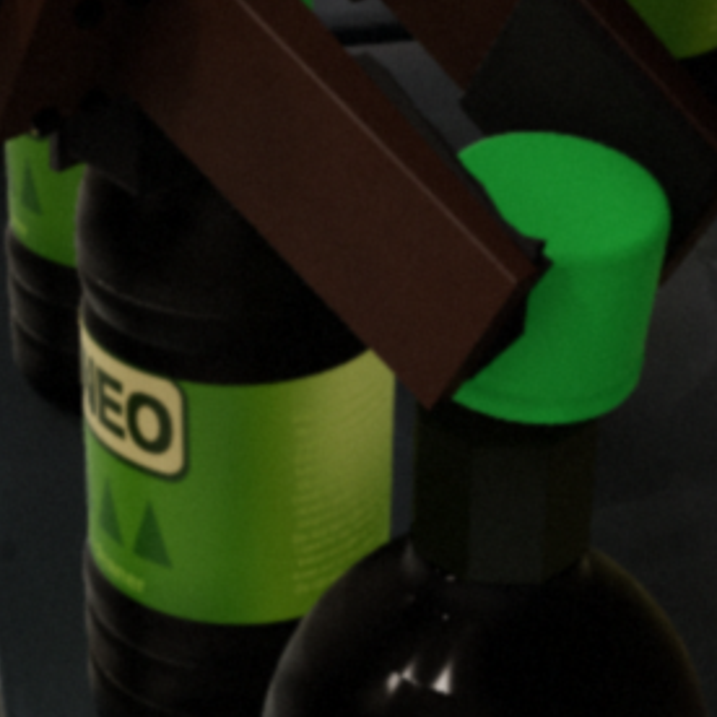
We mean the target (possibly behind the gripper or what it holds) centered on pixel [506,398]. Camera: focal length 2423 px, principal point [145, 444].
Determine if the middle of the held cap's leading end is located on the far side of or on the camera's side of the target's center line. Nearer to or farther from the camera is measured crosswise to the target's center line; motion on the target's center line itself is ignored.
far side
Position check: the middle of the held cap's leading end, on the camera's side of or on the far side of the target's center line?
far side
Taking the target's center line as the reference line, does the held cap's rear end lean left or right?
right
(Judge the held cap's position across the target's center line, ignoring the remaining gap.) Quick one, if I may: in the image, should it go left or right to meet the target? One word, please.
left
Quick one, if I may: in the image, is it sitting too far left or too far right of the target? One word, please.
right
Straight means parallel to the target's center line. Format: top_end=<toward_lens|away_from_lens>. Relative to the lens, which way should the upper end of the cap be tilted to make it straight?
top_end=away_from_lens
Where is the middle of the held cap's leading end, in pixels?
[523, 351]
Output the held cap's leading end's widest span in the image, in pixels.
236 px
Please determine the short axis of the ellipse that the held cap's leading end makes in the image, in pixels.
138 px
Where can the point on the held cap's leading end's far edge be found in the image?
[528, 284]
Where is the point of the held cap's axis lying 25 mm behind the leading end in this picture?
[557, 190]
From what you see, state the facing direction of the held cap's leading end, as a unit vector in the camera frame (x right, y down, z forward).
[-0.07, 0.77, 0.64]
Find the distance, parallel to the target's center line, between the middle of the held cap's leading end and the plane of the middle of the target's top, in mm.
6.0 mm
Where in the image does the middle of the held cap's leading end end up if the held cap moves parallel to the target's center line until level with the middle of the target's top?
[520, 389]
